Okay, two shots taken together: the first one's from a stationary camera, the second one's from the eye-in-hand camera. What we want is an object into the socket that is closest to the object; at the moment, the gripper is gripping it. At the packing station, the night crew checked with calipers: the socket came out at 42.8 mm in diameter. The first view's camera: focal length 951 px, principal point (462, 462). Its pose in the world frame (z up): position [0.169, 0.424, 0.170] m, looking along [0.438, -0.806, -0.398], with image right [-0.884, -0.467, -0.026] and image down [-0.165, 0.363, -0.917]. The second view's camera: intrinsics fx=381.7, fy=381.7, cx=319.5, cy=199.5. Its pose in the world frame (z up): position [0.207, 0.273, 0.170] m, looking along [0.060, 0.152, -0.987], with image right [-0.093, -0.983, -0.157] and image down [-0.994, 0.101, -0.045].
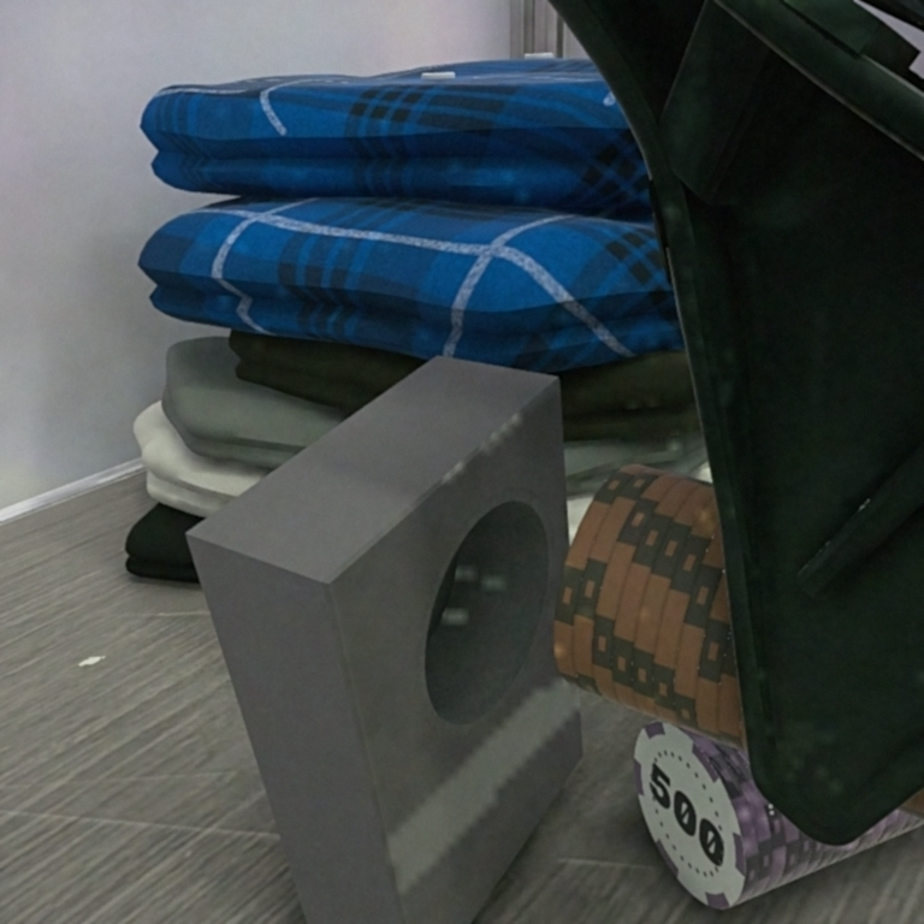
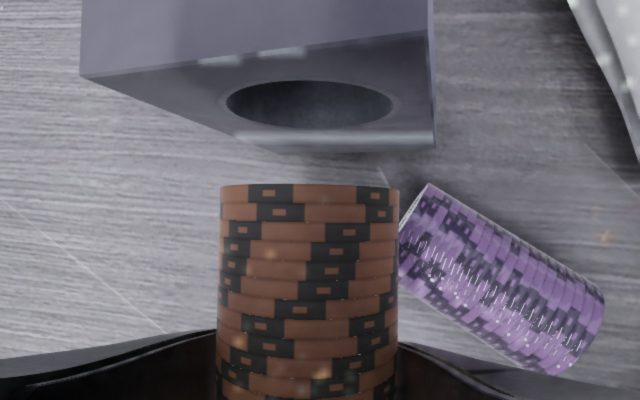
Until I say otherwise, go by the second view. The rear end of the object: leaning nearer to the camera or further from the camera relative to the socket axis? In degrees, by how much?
1° further

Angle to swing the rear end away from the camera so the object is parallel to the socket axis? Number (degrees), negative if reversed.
-1

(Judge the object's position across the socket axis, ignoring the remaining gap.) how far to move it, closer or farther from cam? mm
farther, 13.6 mm
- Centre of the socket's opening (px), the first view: (492, 612)
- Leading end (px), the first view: (609, 575)
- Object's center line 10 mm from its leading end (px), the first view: (664, 592)
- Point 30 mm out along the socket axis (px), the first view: (642, 663)
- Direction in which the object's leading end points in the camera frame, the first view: [-0.82, -0.22, 0.52]
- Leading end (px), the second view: (310, 189)
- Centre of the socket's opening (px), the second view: (310, 109)
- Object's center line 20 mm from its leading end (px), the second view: (308, 279)
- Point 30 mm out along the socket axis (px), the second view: (308, 224)
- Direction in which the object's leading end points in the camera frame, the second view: [0.02, -1.00, 0.03]
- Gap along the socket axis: 22.0 mm
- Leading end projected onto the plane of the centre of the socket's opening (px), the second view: (311, 92)
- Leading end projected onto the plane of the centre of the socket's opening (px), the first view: (499, 543)
